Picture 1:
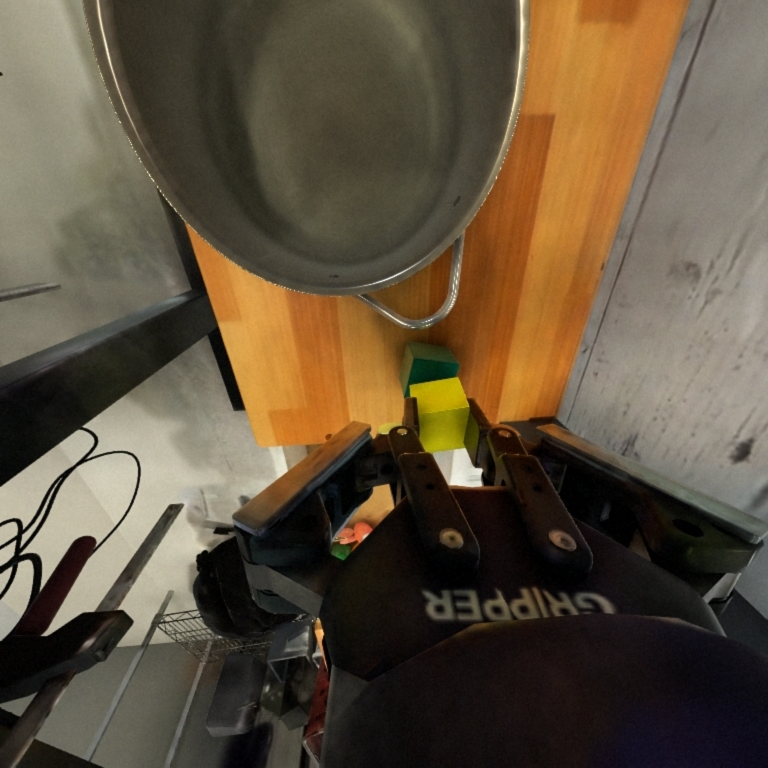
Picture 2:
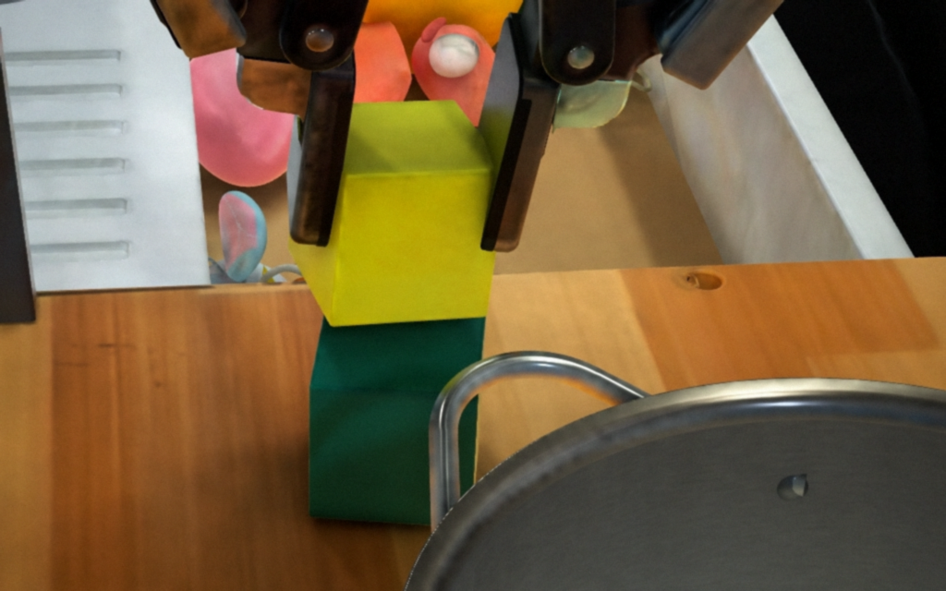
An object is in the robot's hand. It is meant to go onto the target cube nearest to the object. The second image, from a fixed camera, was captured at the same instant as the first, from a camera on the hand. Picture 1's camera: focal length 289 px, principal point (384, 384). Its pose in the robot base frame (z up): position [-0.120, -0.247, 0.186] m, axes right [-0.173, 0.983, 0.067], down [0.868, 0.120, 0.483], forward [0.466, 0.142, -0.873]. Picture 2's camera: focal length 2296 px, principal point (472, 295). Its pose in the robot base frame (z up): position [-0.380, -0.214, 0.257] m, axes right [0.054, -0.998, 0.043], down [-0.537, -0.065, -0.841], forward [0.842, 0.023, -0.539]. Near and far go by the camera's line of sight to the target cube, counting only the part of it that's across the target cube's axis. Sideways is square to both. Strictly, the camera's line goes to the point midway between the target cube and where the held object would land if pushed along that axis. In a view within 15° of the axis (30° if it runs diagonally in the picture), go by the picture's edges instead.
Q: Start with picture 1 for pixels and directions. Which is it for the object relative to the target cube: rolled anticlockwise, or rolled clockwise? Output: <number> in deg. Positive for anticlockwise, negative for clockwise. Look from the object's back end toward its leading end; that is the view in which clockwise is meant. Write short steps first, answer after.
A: Across its leading end, its midline runs from (412, 403) to (459, 396)
Matched to the target cube, that would run from (413, 396) to (458, 403)
So it's rolled about 22° anticlockwise
Answer: 22

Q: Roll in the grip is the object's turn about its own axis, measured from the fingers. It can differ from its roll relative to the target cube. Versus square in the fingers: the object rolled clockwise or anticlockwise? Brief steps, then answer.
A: Across its leading end, its midline runs from (412, 403) to (459, 396)
Square in the fingers, that would run from (412, 399) to (459, 400)
So it's rolled about 12° anticlockwise
Answer: anticlockwise

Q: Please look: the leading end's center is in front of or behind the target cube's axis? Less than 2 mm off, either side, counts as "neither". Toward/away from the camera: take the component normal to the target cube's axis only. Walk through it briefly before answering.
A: Picture 1: leading end at (436, 400), target cube at (431, 382)
Picture 2: leading end at (385, 283), target cube at (400, 344)
Let g be the gap along the axis, d the offset away from picture 1's camera, and s the offset to the right in picture 1
s ≈ -1.6 mm
In picture 1 it looks 11.2 mm out along the axis: 0.52 g + 0.85 d + 0.01 s = 11.2
In picture 2 it looks 10.8 mm out along the axis: 0.83 g + 0.48 d - 0.29 s = 10.8
Solving: g = 7.5 mm, d = 8.6 mm
Answer: behind
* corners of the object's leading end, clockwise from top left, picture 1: (409, 384), (458, 376), (461, 414), (416, 421)
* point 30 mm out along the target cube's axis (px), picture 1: (443, 409)
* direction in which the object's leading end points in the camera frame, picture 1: [0.02, -0.54, 0.84]
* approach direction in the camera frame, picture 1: [-0.07, -0.48, 0.87]
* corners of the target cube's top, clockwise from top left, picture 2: (326, 294), (487, 305), (479, 397), (307, 386)
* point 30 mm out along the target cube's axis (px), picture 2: (404, 198)
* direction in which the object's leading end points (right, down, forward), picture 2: [-0.12, 0.87, 0.47]
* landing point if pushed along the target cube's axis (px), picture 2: (384, 319)
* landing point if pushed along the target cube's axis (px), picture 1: (433, 393)

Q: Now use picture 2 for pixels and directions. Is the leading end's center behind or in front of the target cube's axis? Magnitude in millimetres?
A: 8.1 mm behind

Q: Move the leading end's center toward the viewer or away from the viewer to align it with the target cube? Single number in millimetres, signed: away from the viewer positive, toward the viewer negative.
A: -8.1
